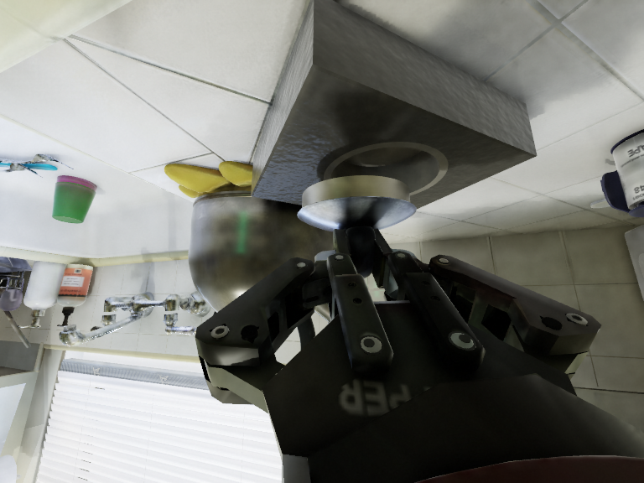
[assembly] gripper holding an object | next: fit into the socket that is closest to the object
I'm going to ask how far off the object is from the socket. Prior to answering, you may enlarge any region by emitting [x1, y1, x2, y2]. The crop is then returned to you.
[220, 10, 510, 300]
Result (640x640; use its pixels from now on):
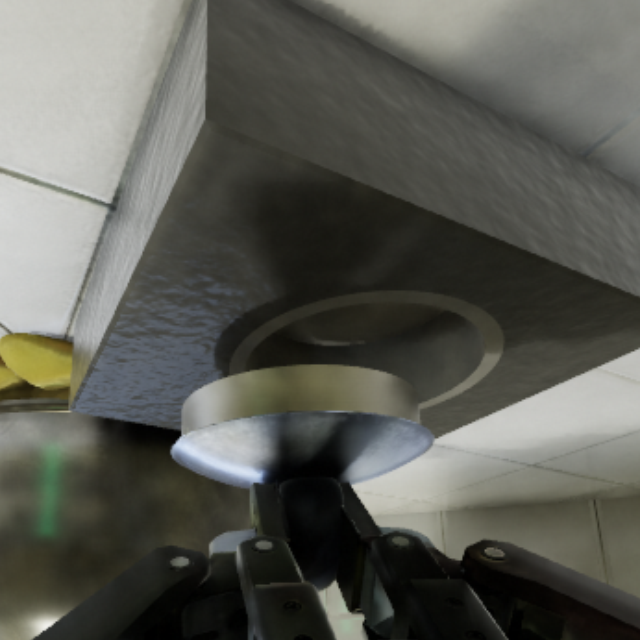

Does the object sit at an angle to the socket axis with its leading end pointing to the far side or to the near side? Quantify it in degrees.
5.0 degrees to the near side

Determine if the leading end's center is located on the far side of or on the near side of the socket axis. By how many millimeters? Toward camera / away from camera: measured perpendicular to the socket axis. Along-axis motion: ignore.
18.5 mm to the near side

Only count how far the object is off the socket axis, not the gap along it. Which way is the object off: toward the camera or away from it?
Toward the camera, 18.5 mm.
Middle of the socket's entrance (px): (359, 370)
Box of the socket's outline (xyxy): [244, 302, 485, 416]
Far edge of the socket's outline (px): (356, 416)
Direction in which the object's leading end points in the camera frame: [-0.01, -0.99, 0.16]
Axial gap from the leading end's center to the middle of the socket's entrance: 20.9 mm
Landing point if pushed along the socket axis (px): (295, 347)
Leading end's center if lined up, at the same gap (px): (362, 430)
